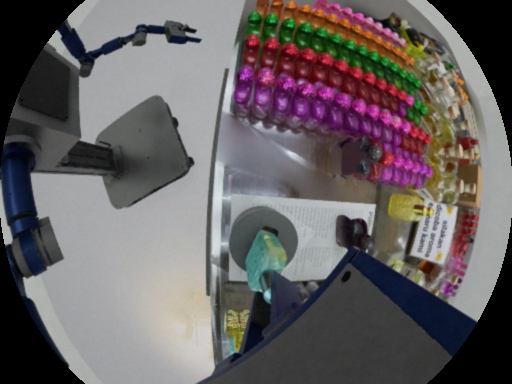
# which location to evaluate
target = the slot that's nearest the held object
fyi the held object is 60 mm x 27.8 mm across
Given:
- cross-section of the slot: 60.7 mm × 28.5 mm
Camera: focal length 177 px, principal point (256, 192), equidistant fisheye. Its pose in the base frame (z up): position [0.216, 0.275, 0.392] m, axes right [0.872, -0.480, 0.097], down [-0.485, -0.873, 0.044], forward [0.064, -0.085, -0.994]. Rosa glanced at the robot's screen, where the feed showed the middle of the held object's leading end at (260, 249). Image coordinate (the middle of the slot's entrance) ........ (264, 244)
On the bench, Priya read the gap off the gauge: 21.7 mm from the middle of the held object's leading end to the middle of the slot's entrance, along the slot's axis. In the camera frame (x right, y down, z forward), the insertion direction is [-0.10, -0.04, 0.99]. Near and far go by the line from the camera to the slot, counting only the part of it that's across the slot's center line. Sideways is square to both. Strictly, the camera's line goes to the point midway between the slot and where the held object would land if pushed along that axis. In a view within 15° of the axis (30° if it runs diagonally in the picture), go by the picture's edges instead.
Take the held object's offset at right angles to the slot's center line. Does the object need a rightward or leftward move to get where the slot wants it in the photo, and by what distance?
Rightward, 8.7 mm
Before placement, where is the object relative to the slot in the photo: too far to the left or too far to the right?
It's too far to the left.
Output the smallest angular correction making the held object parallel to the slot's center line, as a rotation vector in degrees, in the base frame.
[-4, 1, 0]
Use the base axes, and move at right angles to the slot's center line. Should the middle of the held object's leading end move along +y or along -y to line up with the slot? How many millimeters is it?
-y, 6.1 mm
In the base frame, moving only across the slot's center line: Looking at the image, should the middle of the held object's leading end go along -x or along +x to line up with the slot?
+x
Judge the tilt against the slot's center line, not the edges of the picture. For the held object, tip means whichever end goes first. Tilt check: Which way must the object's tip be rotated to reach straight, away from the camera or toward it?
The tip must be rotated 4° away from the camera.
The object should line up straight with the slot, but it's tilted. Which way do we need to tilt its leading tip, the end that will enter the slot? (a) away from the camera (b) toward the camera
a
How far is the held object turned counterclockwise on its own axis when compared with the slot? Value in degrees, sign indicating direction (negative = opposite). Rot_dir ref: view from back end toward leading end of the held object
-1
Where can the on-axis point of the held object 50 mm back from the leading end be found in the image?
(265, 266)
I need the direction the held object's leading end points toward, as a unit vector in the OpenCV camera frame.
[-0.11, -0.12, 0.99]
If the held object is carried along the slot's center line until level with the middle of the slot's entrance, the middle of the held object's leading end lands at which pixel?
(258, 244)
